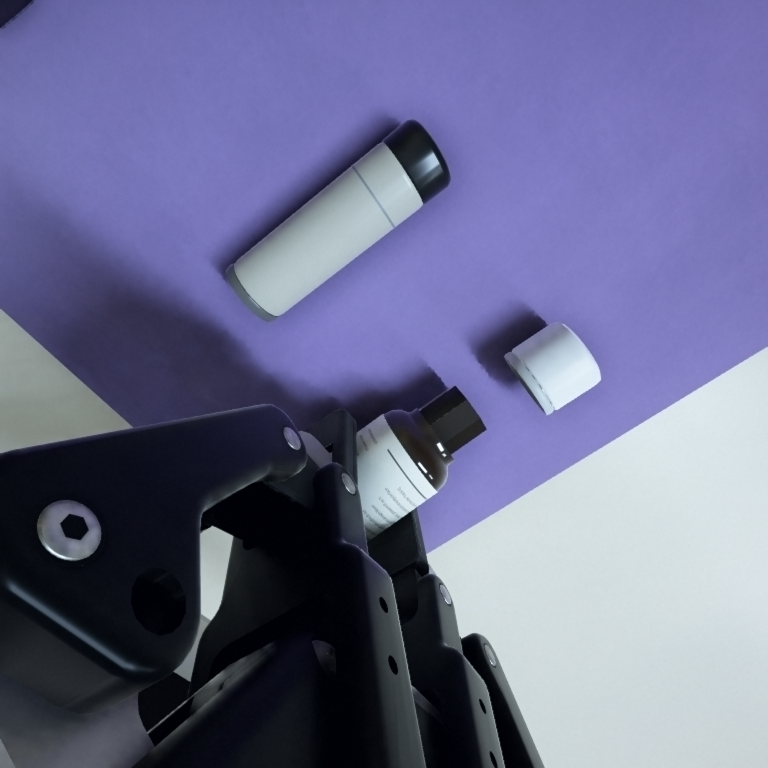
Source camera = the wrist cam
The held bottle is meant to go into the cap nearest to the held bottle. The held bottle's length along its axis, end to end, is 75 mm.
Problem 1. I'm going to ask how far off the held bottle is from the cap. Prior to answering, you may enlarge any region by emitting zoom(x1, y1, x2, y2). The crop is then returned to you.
zoom(260, 220, 560, 520)
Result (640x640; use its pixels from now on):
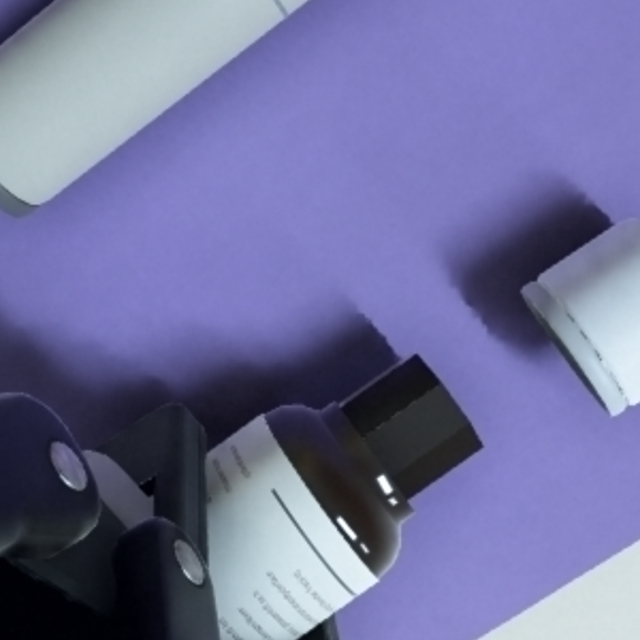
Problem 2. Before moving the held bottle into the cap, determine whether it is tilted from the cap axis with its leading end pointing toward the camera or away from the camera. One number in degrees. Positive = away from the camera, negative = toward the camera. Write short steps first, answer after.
If it were straight, the held bottle would be seen about 94° from end-on
It's seen about 84° from end-on
Its back end leans 94 - 84 = 10° toward the camera, so its leading end points away from the camera
Final answer: 10
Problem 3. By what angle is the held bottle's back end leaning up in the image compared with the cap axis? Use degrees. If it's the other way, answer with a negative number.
-2
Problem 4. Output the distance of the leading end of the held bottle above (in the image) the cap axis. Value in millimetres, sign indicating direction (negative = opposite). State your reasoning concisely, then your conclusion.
Leading end at (447, 398), cap at (565, 352)
Gap along the axis ≈ 16.7 mm
Pushed straight in, it lands at (550, 329)
Its miss has a component of 27.2 px up in the image
Scale that way ≈ 7.4 px/mm
Offset = 27.2 / 7.4 = 3.7 mm
Final answer: 3.7
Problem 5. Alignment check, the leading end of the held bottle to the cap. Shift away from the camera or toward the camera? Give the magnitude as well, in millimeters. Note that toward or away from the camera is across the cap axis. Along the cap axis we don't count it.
Unclear from this view: somewhere between 5.0 mm toward and 17.0 mm away. I'd look again from closer, or from another side.
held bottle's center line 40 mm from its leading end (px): (214, 564)
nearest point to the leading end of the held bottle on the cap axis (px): (463, 419)
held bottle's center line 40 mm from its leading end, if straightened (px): (219, 549)
